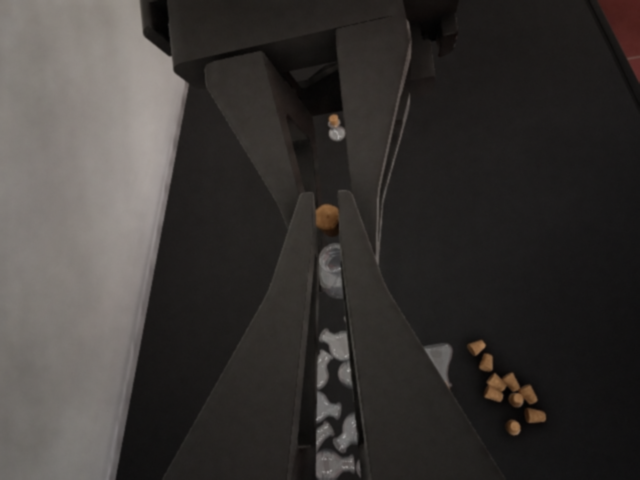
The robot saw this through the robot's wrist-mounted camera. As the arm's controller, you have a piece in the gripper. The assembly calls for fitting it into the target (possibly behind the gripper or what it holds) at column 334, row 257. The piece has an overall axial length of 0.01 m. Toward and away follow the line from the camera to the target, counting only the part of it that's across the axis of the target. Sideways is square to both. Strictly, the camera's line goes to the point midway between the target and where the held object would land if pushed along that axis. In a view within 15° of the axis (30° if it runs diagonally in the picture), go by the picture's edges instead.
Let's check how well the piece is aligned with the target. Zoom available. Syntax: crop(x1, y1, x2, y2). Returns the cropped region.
crop(290, 200, 400, 310)
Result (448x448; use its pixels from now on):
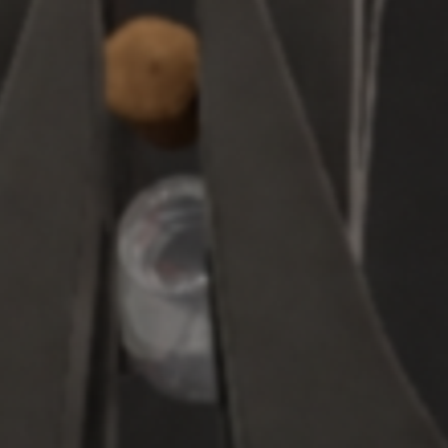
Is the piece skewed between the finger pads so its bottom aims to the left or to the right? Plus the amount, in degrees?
Right, 10 degrees
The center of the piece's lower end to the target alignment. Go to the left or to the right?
Left
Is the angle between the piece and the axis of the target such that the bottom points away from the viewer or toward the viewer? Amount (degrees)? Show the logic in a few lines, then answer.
If it were straight, the piece would be seen about 31° from end-on
It's seen about 24° from end-on
Its top leans 31 - 24 = 7° toward the viewer, so its bottom points away from the viewer
So: Away, 7 degrees
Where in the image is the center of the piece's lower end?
(176, 119)
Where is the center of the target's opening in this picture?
(179, 232)
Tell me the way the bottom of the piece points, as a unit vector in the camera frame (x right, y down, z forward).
[0.23, 0.32, 0.92]
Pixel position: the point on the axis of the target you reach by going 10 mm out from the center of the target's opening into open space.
(151, 176)
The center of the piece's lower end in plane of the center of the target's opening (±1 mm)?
No
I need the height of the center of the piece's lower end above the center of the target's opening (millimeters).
12.6 mm
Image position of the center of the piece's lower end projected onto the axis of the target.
(144, 160)
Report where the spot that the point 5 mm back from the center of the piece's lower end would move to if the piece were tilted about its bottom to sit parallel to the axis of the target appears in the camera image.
(161, 85)
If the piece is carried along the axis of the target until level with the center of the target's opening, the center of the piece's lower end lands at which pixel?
(209, 194)
